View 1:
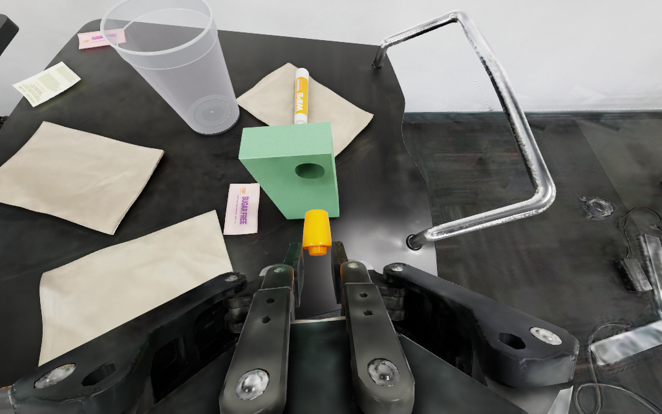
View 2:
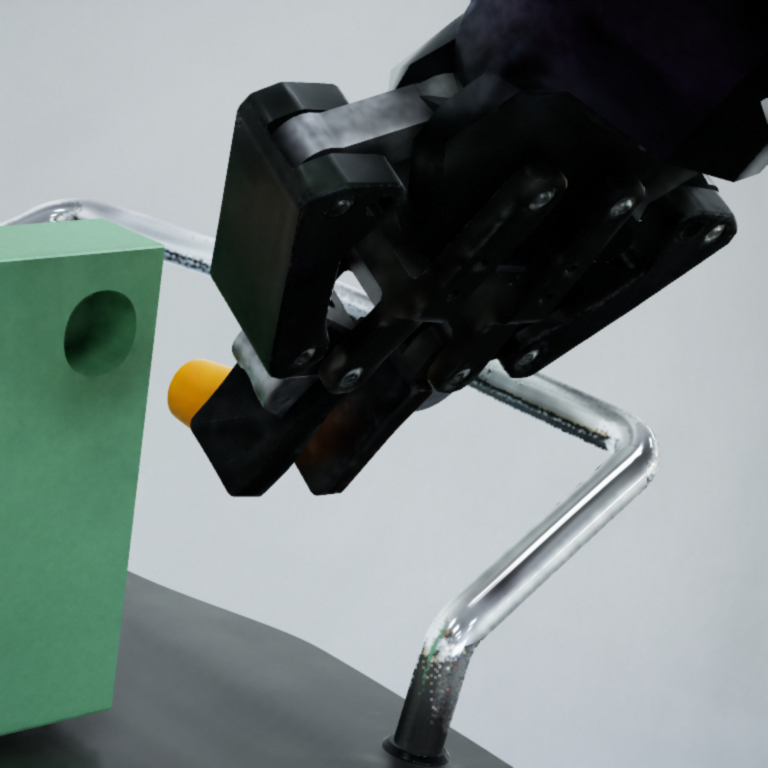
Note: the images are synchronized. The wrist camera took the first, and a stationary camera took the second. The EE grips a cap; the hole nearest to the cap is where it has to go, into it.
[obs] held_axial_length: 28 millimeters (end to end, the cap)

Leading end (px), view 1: [316, 213]
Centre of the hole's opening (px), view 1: [310, 171]
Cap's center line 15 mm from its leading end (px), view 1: [317, 234]
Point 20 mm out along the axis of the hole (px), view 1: [309, 197]
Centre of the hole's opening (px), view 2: [100, 333]
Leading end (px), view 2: [191, 389]
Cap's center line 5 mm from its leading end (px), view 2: [206, 396]
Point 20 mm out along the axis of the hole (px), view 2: [154, 359]
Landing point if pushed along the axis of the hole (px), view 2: [112, 350]
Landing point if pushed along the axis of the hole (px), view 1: [316, 174]
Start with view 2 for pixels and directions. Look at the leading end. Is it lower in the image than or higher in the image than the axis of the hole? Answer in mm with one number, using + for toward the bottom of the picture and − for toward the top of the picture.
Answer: 2.4
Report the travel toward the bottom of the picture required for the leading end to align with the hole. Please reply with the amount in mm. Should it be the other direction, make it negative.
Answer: -2.4
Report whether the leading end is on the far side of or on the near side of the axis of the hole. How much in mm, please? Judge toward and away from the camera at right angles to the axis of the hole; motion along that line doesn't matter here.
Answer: 5.5 mm to the far side
